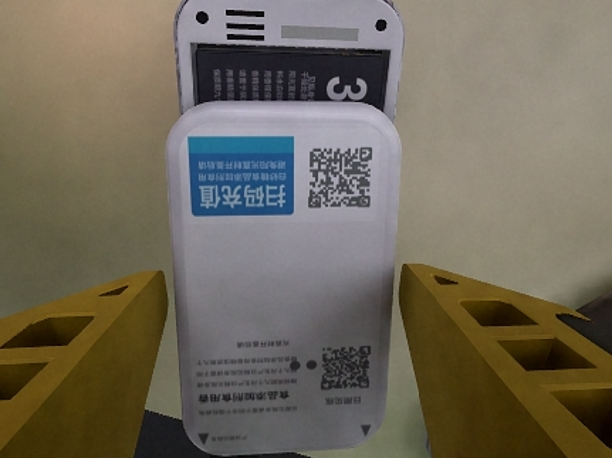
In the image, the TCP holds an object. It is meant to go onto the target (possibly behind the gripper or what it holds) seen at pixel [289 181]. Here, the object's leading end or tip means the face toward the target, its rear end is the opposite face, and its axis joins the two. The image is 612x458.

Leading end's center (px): (286, 286)
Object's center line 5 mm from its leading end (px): (285, 298)
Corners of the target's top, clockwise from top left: (192, 48), (387, 55), (362, 282), (207, 286)
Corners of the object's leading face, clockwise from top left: (164, 100), (402, 101), (382, 433), (186, 444)
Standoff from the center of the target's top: 9 mm
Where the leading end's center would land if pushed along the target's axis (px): (285, 263)
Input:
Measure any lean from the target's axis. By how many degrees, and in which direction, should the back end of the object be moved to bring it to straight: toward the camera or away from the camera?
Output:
8°, away from the camera
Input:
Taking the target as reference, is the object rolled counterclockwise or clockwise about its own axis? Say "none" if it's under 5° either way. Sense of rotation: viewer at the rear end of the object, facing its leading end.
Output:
none
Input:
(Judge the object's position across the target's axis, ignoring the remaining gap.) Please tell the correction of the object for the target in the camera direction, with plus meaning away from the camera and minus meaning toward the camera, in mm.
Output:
-28 mm
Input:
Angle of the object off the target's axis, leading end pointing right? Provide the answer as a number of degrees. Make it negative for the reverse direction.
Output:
1
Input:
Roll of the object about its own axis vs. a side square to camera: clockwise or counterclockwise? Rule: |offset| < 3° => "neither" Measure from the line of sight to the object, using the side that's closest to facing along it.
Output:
neither
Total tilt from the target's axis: 8°
